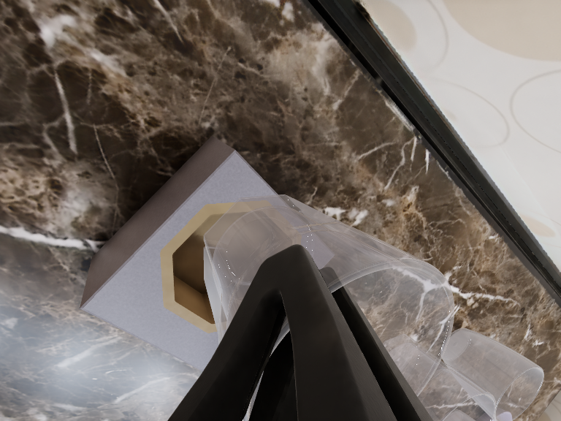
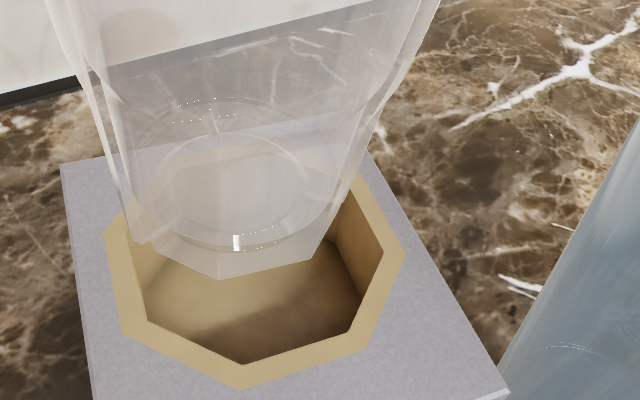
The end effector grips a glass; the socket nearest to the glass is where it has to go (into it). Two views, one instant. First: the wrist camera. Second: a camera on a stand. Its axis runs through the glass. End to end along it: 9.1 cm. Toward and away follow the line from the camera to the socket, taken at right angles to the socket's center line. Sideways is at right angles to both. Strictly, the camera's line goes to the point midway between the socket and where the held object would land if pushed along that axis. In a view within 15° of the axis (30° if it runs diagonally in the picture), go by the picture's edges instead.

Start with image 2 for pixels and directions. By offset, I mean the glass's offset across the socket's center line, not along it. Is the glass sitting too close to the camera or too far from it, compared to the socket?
Too far
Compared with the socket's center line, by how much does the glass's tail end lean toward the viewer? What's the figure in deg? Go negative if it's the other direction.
-1
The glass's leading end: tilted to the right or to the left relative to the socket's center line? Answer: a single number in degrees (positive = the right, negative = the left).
-3
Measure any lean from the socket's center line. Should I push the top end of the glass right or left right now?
Left
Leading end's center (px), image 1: [259, 248]
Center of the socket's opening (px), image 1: [236, 269]
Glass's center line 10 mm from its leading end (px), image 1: [266, 256]
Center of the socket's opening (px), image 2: [256, 242]
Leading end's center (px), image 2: [233, 187]
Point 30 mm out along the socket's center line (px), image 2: [257, 171]
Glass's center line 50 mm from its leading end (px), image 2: [241, 43]
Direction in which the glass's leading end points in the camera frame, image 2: [-0.15, 0.65, 0.74]
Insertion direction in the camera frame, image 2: [-0.09, 0.64, 0.76]
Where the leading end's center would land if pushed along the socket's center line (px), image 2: [233, 198]
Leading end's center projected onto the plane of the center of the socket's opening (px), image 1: [256, 244]
